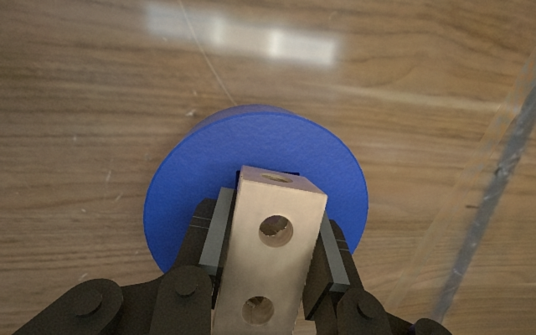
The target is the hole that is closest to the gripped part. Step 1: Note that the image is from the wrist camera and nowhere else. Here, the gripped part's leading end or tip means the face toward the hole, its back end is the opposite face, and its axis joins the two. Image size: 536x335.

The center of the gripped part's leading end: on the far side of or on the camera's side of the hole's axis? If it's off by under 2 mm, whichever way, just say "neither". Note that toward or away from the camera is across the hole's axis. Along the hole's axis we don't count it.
Camera's side

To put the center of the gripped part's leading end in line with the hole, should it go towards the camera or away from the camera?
Away

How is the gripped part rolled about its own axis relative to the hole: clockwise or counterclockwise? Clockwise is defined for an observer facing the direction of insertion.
Clockwise

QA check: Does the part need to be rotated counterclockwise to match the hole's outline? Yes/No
Yes

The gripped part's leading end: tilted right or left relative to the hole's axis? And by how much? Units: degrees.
Right, 1°

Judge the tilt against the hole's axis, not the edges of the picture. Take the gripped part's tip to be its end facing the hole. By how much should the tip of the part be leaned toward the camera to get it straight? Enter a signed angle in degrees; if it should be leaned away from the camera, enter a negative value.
10°

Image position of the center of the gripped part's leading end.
(260, 233)

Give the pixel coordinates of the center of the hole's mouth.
(263, 226)

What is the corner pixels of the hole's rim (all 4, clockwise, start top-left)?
(236, 170), (299, 172), (285, 271), (231, 273)

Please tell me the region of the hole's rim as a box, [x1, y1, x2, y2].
[231, 170, 299, 273]

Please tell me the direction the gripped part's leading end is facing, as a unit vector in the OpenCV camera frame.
[-0.10, -0.17, 0.98]

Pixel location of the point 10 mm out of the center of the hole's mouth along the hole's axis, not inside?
(265, 237)
